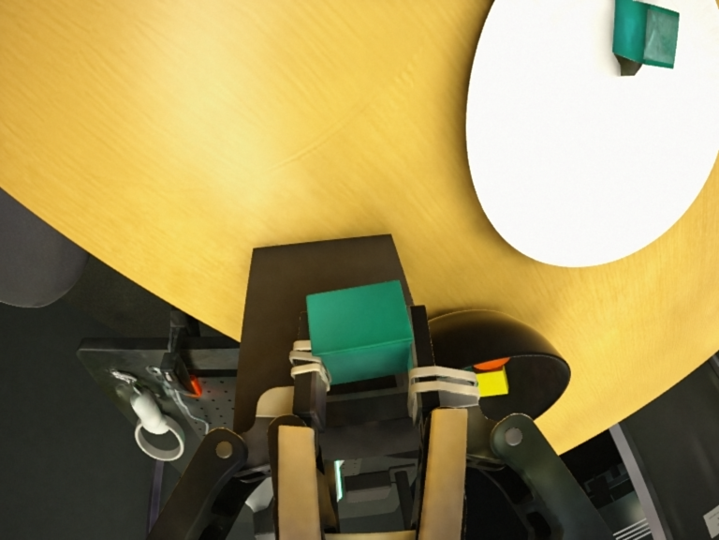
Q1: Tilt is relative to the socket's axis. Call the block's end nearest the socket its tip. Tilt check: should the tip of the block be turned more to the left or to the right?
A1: left
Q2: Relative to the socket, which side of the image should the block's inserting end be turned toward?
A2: Left
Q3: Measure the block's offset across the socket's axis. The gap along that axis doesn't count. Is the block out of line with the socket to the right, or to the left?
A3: right
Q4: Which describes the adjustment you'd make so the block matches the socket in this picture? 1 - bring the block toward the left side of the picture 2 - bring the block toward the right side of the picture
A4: 1
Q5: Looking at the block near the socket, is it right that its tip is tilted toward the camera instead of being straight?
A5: No
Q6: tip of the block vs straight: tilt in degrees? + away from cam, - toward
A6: +15°
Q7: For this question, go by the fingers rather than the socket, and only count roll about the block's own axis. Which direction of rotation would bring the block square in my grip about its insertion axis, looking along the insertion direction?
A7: Clockwise
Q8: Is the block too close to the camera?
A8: No.
